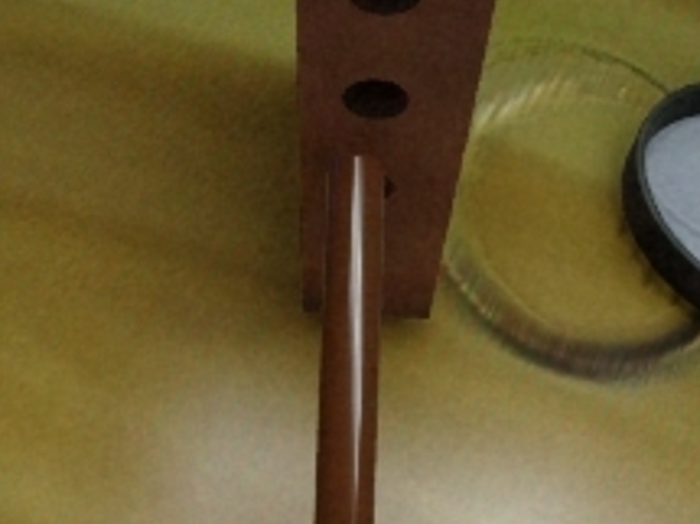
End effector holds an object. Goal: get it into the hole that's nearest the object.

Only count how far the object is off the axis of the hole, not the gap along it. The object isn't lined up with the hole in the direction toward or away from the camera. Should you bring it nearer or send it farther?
Nearer
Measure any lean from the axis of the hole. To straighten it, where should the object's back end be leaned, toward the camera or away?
It should be leaned toward the camera.
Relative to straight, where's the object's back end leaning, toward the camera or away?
It's leaning away from the camera.
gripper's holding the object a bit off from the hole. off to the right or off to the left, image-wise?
to the left
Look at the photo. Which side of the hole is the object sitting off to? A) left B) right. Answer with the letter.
A
